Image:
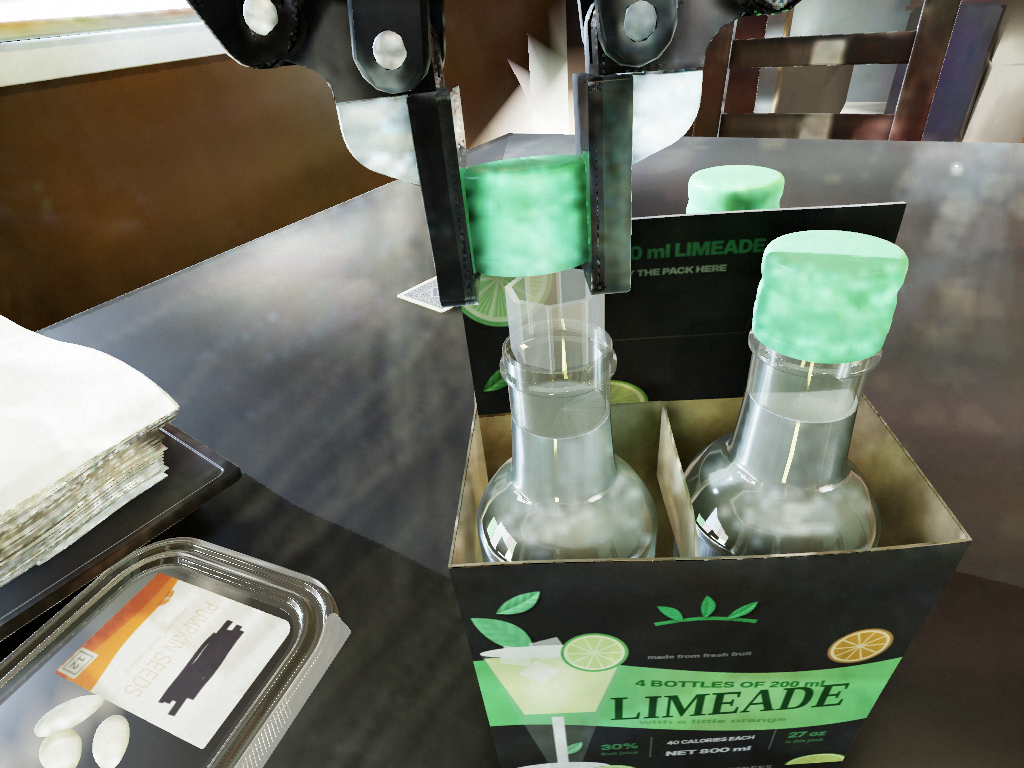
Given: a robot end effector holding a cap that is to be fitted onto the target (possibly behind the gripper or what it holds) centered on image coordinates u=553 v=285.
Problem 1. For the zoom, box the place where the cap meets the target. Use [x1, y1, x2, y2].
[430, 130, 690, 390]
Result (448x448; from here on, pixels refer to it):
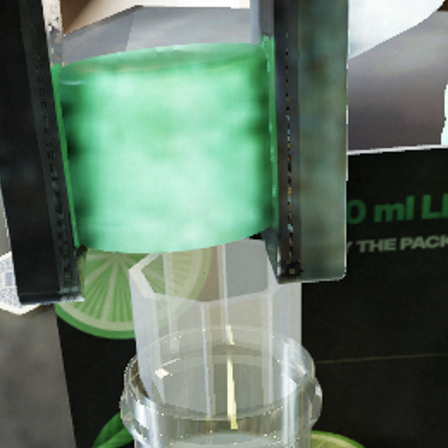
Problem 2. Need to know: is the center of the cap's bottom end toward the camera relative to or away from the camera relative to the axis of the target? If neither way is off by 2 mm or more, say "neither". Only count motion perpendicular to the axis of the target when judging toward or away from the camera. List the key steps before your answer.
Bottom at (174, 222), target at (213, 268)
Gap along the axis ≈ 4.5 mm
Pushed straight on, it lands at (177, 257)
Its miss has a component of 13.7 px away from the camera
Scale that way ≈ 3.43 px/mm
Offset = 13.7 / 3.43 = 4.0 mm
Answer: Away
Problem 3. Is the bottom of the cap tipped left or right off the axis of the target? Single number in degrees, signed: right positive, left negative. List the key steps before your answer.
Bottom at (174, 222)
10 mm back along its center line: (167, 136)
If it were straight, that would be at (168, 139)
The difference has a component of 1.7 px left
At about 8.74 px/mm, that's 1.7 / 8.74 = 0.2 mm
Its top leans asin(0.2 / 10) = 1° that way, so its bottom points right
Answer: 1
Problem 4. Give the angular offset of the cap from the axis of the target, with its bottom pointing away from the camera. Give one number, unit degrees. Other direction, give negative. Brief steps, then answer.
If it were straight, the cap would be seen about 68° from end-on
It's seen about 75° from end-on
Its top leans 75 - 68 = 7° away from the camera, so its bottom points toward the camera
Answer: -7
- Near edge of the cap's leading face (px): (174, 252)
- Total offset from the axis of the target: 5.8 mm
